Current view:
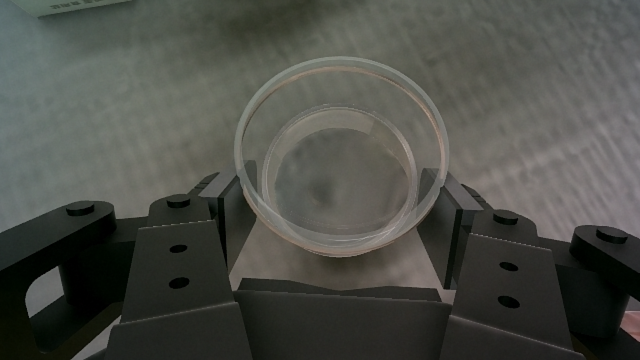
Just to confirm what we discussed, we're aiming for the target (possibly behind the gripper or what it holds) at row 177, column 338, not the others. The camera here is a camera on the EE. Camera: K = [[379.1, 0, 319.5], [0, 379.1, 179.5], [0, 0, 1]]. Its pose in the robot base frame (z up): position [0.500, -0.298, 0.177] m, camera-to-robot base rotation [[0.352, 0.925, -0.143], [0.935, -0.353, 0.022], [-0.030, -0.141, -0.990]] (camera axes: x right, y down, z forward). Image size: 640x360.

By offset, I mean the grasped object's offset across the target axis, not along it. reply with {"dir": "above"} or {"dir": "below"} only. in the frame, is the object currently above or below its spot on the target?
{"dir": "above"}

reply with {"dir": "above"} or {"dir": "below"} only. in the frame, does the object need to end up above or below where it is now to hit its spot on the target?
{"dir": "below"}

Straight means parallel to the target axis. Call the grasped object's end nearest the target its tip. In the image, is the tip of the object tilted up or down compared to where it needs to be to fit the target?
down

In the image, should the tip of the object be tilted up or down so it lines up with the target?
up

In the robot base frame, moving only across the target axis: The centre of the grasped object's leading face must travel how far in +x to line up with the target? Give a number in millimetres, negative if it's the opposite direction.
4

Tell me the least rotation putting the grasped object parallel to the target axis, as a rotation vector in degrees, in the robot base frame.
[6, 14, 0]

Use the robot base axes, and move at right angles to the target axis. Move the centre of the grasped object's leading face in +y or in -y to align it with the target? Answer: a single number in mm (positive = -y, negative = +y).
1

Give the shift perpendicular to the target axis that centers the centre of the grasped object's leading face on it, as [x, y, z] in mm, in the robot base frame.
[3.6, -1.3, 0.0]

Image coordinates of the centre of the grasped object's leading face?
(340, 151)

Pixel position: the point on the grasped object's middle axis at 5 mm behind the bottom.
(340, 143)

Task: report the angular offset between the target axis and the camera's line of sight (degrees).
9°

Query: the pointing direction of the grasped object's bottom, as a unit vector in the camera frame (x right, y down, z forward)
[0.02, 0.40, 0.92]

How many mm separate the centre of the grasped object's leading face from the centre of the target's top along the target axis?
Can't tell exactly from nearly end-on: roughly 17 to 32 mm. A side view would help.

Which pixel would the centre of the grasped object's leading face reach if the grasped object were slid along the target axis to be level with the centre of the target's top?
(338, 167)

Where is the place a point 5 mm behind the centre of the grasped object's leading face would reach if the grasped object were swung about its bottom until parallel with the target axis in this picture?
(340, 147)

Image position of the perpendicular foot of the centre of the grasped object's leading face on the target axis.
(340, 163)
